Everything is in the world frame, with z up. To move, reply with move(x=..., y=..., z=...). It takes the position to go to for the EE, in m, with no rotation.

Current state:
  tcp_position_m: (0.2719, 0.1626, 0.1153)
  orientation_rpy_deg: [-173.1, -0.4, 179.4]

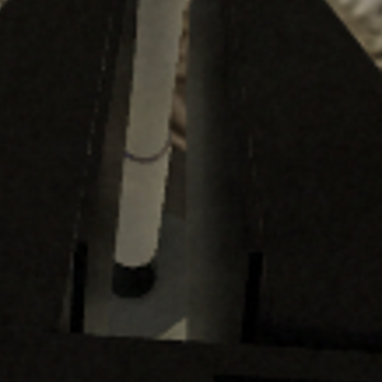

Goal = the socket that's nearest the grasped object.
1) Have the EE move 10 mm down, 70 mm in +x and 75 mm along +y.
move(x=0.3419, y=0.2376, z=0.1053)
